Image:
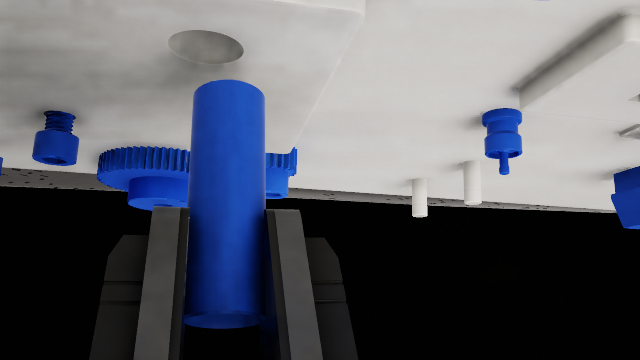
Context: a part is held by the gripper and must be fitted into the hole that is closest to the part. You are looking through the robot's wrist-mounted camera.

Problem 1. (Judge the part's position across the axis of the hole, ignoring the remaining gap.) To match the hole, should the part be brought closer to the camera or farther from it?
Farther
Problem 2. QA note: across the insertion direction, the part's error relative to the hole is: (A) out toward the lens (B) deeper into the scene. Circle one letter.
A
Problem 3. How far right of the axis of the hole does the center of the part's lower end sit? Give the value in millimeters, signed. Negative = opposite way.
6.0
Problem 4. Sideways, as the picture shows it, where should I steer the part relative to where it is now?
Further left
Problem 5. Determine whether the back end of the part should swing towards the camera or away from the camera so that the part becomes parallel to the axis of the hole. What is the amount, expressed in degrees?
away, 10.8°
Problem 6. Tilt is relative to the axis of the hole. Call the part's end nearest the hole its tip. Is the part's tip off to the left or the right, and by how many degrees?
The left, 1.8°
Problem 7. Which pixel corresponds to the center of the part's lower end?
[229, 97]
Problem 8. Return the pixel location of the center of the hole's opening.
[205, 48]
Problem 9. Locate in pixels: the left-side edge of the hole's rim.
[167, 44]
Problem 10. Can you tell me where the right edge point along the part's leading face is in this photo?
[265, 100]
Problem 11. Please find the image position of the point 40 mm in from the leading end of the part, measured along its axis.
[225, 274]
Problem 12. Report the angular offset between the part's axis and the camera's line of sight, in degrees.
58.2°
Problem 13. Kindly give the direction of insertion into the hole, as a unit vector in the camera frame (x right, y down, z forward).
[0.03, -0.97, 0.24]
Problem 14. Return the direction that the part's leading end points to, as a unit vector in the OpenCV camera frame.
[-0.04, -0.91, 0.41]
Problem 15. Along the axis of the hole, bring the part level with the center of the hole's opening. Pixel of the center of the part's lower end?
[232, 48]
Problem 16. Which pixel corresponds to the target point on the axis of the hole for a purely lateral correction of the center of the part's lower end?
[202, 97]
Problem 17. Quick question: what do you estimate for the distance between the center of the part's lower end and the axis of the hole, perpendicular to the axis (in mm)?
6.2 mm
